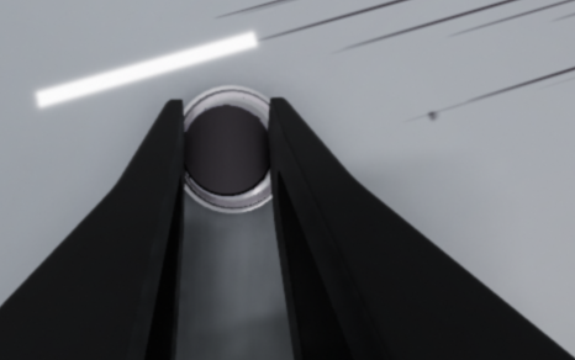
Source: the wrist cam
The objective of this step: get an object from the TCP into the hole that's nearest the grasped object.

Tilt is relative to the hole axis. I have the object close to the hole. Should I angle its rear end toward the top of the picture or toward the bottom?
Bottom
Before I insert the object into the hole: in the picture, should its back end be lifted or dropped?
Dropped
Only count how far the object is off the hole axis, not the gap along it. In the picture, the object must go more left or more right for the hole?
More right
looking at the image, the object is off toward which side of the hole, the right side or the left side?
the left side
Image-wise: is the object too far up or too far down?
Too far down
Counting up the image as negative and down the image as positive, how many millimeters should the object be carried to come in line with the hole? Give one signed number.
-0.7 mm
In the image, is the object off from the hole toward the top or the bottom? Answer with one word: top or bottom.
bottom
